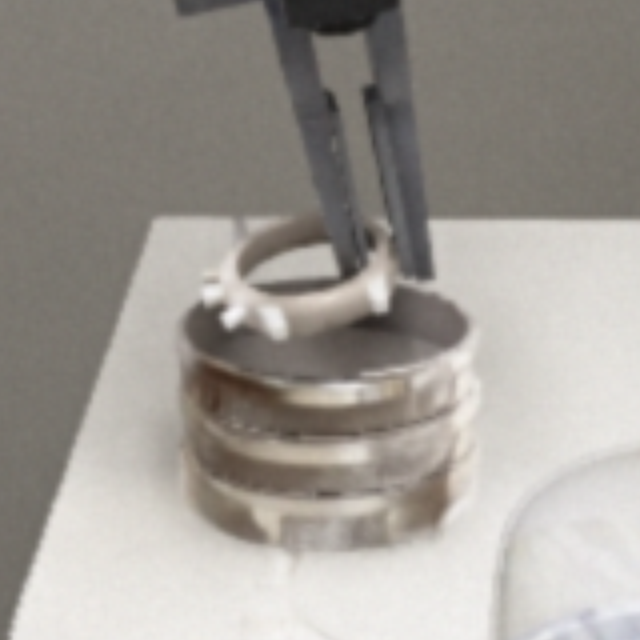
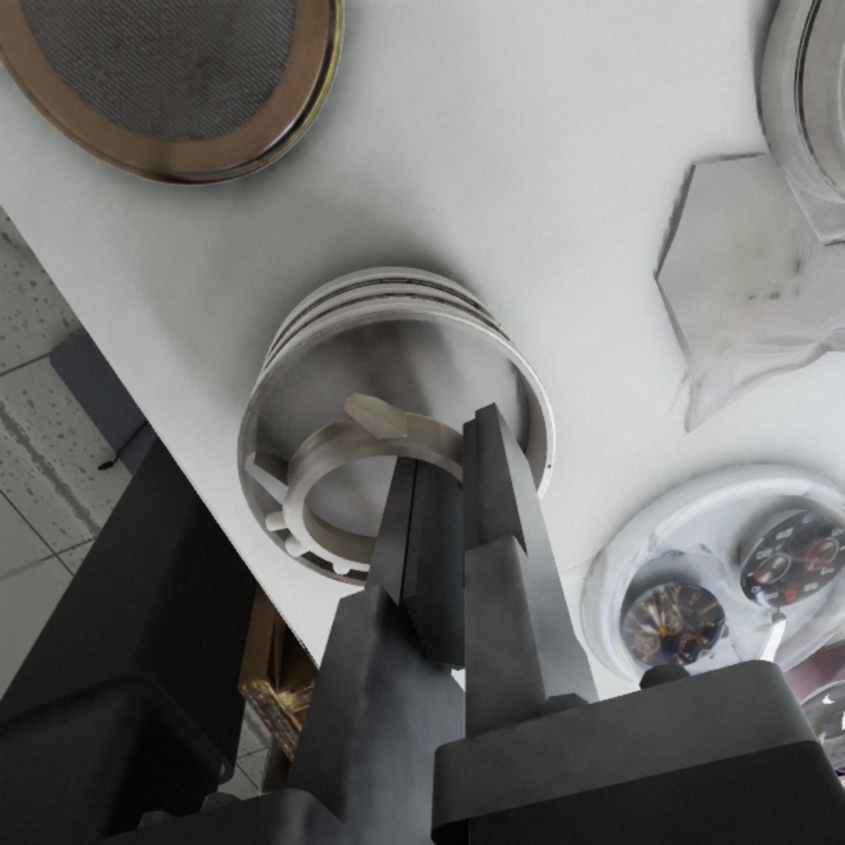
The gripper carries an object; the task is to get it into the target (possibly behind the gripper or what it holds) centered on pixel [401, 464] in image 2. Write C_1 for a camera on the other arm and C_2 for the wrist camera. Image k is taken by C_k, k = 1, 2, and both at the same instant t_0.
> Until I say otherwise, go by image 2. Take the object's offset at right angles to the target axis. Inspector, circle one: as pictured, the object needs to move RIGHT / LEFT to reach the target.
Right
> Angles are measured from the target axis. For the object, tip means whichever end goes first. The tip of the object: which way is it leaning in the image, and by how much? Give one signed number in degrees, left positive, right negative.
-4°
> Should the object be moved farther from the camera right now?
Yes
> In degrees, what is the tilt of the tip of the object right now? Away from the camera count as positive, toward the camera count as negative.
-16°
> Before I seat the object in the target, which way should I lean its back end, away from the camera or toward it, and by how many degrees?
Toward the camera, by 16 degrees.
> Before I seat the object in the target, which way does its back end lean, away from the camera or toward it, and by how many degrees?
Away from the camera, by 16 degrees.
